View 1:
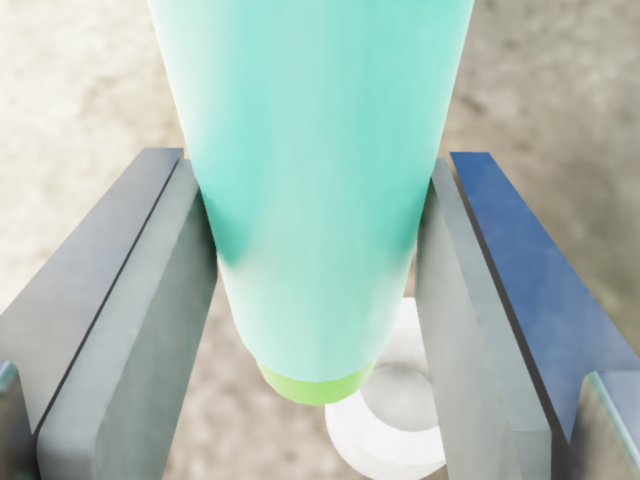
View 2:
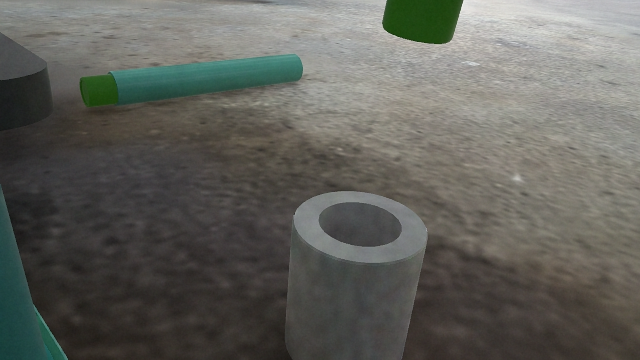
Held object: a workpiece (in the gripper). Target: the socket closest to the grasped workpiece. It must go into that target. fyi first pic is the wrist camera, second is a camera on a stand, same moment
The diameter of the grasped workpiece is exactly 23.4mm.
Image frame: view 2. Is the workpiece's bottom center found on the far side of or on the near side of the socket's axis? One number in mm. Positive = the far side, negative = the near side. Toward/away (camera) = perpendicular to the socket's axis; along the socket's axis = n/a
20.6
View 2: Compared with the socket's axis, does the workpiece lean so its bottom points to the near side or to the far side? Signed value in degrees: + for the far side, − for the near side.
3
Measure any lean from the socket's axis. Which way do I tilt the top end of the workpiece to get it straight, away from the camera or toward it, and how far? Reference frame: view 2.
Away from the camera, 3 degrees
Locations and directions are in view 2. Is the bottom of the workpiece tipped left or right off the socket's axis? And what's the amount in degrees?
left, 4°
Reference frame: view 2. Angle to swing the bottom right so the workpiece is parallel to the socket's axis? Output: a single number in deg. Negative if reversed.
4
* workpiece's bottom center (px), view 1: (316, 347)
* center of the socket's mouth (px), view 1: (410, 378)
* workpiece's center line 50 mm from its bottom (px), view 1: (313, 181)
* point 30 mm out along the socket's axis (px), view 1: (427, 345)
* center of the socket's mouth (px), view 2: (360, 222)
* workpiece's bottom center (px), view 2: (416, 33)
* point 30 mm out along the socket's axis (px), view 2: (373, 125)
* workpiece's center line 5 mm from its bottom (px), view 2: (421, 14)
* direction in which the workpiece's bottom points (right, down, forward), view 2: [-0.15, 0.85, 0.51]
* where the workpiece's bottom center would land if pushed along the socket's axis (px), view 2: (389, 194)
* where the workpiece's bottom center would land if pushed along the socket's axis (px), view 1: (318, 403)
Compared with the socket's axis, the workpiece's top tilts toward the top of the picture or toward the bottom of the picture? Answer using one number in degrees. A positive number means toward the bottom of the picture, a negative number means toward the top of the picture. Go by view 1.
-6
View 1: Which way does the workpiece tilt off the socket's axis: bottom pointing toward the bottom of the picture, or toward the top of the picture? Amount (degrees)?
down, 6°
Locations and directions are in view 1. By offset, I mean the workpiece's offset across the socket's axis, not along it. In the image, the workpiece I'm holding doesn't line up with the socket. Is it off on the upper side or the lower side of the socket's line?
lower
